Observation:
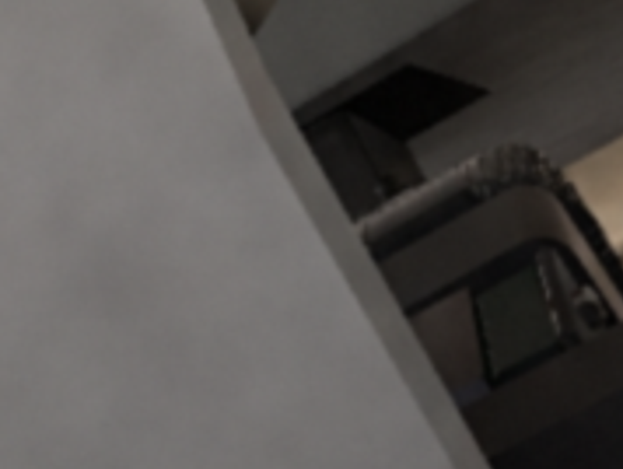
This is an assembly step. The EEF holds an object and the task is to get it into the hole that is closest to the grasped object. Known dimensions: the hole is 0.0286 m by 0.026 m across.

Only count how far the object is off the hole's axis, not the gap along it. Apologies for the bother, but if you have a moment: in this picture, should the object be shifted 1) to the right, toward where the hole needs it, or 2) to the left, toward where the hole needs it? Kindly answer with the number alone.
1

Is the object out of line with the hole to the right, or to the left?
left

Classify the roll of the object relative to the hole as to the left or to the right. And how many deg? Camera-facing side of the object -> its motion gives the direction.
Right, 8°

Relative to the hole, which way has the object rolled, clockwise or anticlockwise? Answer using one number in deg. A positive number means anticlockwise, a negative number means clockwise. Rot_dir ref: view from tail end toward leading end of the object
-8

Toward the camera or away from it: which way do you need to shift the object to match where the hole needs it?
Toward

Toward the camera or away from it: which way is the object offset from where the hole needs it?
Away

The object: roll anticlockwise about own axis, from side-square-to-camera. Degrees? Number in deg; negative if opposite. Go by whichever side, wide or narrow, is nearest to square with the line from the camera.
14

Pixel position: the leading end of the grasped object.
(288, 174)

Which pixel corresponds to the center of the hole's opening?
(360, 133)

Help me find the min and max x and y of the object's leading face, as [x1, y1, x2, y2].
[156, 107, 407, 231]

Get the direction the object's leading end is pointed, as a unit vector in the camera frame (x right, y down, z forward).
[-0.40, -0.87, 0.27]

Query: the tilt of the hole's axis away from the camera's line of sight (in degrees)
75°

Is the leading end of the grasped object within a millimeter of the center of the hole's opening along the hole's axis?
Yes

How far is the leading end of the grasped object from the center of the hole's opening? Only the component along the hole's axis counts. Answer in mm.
0 mm

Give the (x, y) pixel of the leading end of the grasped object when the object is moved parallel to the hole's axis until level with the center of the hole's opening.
(287, 173)

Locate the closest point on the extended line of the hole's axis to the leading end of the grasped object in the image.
(361, 134)
